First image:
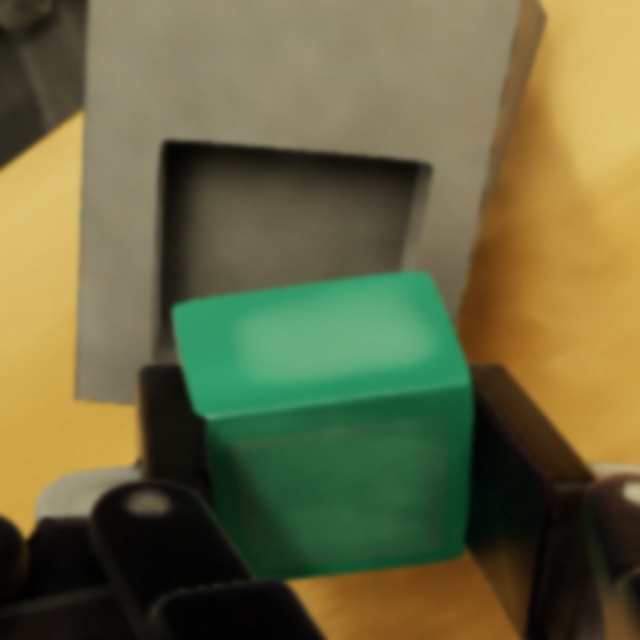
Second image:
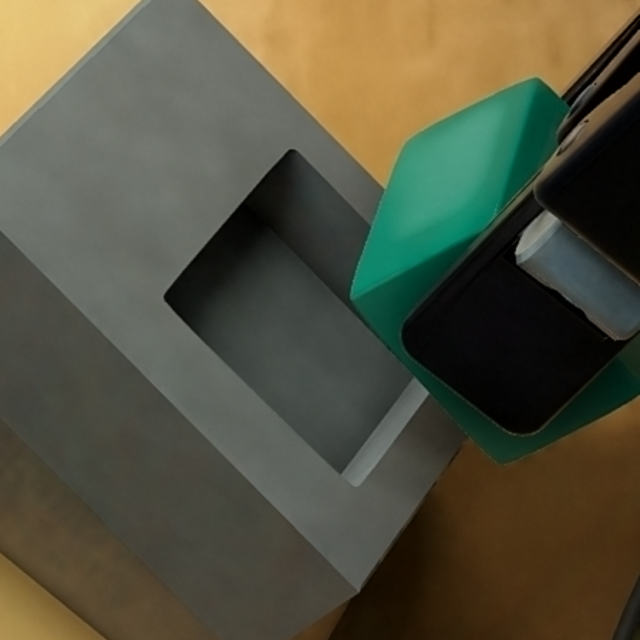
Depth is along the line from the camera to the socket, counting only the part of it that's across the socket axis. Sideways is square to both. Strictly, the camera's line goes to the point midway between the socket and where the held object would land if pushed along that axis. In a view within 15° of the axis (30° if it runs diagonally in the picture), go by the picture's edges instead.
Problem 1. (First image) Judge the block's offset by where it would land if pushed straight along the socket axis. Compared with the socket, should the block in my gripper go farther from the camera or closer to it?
It should go closer to the camera.

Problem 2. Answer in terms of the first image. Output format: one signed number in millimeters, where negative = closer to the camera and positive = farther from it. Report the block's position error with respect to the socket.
10.7

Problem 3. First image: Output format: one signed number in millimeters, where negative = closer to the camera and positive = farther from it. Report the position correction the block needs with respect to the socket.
-10.7

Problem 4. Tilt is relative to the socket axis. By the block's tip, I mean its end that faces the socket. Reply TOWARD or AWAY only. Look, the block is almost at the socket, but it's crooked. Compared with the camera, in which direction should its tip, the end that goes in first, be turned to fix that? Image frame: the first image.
AWAY

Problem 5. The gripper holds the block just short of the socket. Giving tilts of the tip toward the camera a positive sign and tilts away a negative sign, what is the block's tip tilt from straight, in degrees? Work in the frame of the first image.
+13.1°

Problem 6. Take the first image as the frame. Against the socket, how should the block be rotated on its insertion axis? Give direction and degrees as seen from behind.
Clockwise 10.5°

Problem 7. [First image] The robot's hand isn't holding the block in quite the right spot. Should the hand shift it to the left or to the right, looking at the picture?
It should shift it to the left.

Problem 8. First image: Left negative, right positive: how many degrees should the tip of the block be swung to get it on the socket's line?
6.7°

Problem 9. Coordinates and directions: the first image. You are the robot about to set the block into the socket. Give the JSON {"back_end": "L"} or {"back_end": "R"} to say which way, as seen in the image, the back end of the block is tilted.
{"back_end": "R"}
